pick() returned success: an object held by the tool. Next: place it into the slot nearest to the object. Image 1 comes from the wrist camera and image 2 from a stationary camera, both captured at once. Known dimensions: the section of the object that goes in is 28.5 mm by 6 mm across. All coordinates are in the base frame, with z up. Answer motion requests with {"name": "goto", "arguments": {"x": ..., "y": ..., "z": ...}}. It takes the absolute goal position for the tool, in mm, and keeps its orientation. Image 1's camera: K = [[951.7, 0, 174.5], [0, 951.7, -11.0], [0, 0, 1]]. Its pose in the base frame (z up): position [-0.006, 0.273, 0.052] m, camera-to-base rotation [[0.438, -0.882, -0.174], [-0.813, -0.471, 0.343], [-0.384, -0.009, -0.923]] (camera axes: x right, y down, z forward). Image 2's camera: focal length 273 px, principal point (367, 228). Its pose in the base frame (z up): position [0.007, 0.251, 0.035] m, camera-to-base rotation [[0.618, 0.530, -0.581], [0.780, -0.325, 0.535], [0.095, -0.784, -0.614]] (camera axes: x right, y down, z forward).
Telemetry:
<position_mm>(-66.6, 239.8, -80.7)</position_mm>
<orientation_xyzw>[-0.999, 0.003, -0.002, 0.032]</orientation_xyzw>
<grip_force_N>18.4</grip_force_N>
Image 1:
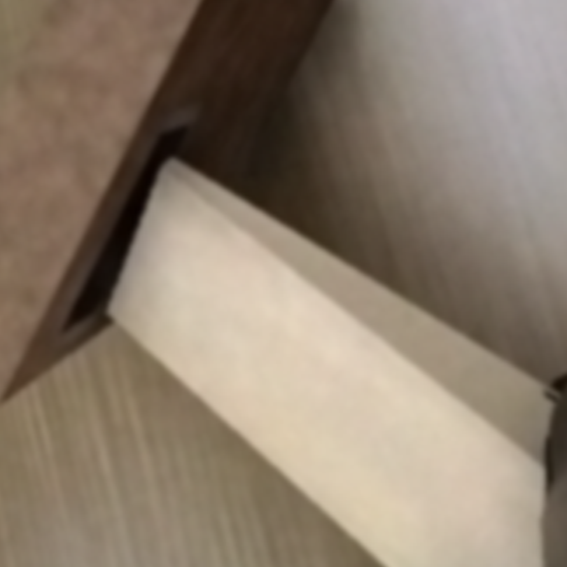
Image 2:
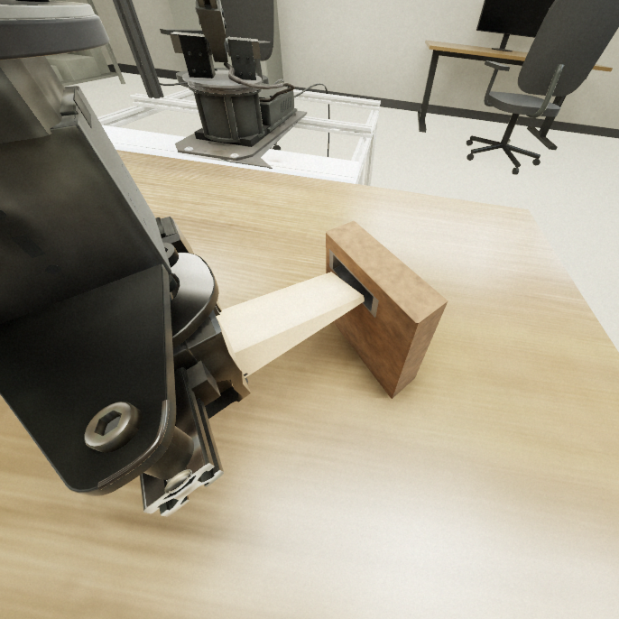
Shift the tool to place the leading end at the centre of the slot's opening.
{"name": "goto", "arguments": {"x": -64.6, "y": 240.4, "z": -76.3}}
